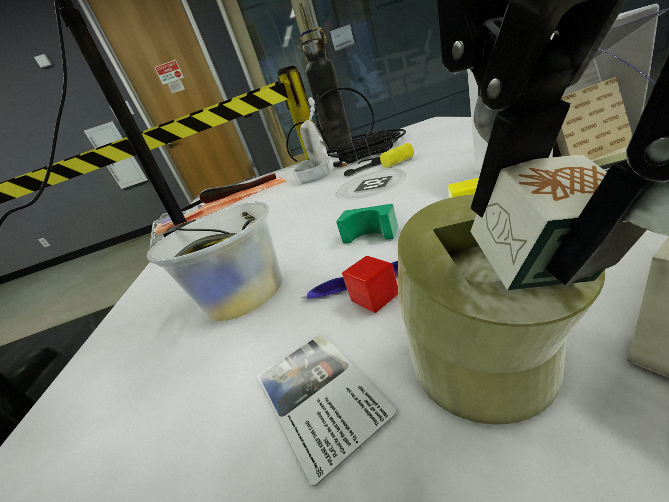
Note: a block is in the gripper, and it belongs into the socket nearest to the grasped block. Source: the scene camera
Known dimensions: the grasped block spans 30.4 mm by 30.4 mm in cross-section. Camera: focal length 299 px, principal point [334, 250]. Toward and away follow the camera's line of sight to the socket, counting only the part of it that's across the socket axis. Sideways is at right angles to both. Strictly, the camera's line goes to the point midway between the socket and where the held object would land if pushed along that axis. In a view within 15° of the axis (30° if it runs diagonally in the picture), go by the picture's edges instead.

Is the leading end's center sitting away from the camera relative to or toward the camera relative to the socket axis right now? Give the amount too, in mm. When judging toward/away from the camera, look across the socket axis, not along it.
7 mm toward
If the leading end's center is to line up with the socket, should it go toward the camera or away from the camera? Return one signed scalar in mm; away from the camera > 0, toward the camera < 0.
7
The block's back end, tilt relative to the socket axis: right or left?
Right
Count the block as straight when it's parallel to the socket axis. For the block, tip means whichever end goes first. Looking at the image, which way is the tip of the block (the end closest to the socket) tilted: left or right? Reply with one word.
left
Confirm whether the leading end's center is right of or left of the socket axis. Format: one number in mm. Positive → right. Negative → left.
13
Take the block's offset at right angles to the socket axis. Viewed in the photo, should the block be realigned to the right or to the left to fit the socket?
Left
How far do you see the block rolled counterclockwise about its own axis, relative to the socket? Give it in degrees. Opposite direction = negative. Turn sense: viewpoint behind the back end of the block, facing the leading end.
-5
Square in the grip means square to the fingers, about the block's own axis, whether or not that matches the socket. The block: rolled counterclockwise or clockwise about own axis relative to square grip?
Clockwise
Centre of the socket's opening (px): [490, 245]
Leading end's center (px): [526, 254]
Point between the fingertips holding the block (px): [533, 235]
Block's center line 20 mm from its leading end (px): [551, 211]
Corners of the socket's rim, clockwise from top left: [432, 229], [506, 211], [562, 265], [470, 287]
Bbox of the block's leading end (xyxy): [469, 223, 595, 291]
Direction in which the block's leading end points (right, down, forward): [0.06, 0.70, 0.71]
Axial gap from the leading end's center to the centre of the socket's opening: 7 mm
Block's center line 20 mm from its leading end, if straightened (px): [544, 211]
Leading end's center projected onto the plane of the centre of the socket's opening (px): [521, 266]
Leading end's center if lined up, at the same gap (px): [493, 234]
